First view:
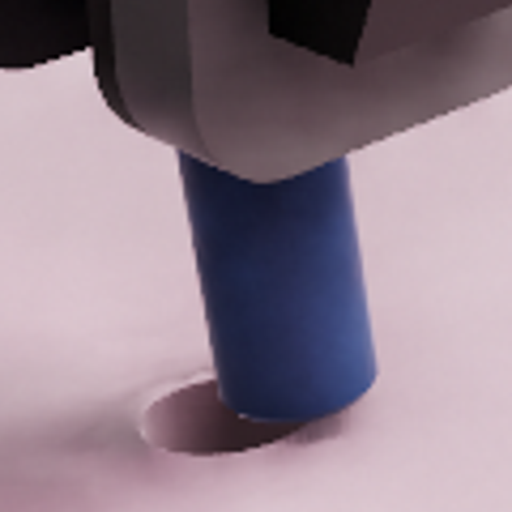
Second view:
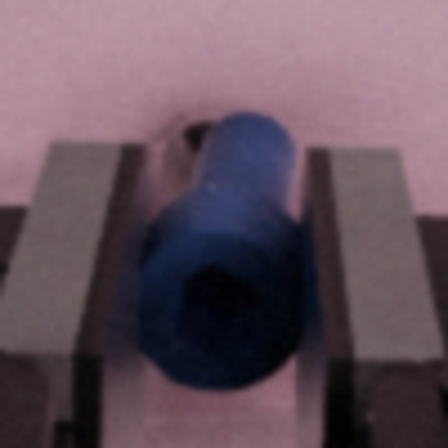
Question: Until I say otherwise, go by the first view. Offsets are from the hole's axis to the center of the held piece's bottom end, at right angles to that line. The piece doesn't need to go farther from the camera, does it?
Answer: Yes, it does.
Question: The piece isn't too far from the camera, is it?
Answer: No, it isn't.
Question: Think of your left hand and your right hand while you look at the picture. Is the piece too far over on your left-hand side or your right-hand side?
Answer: It's too far over on the right-hand side.
